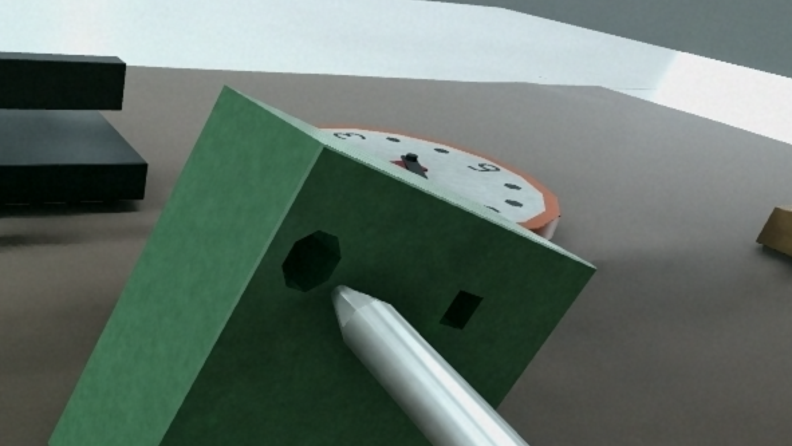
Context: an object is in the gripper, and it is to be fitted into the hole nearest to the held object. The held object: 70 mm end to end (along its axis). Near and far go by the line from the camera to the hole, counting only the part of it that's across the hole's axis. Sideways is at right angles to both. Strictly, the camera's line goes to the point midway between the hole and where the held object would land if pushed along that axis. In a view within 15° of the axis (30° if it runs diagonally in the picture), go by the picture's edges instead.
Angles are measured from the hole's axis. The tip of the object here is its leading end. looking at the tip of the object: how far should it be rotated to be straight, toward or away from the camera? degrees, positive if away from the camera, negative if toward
+4°
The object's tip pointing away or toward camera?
toward
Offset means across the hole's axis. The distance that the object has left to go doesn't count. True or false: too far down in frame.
True
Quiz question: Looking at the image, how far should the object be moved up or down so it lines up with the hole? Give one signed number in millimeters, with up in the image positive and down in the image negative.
+0.8 mm
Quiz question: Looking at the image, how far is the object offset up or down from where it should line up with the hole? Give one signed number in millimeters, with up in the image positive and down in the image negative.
-0.8 mm
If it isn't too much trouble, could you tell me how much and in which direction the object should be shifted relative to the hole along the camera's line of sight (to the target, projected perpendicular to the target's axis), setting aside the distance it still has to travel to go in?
6.2 mm toward the camera
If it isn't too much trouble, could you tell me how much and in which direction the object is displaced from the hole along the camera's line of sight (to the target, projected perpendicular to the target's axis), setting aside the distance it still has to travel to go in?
6.2 mm away from the camera
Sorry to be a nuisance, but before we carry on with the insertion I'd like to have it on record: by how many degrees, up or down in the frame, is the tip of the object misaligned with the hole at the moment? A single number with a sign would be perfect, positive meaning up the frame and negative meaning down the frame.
+5°
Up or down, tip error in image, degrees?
Up 5°
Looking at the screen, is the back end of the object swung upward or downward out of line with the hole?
downward
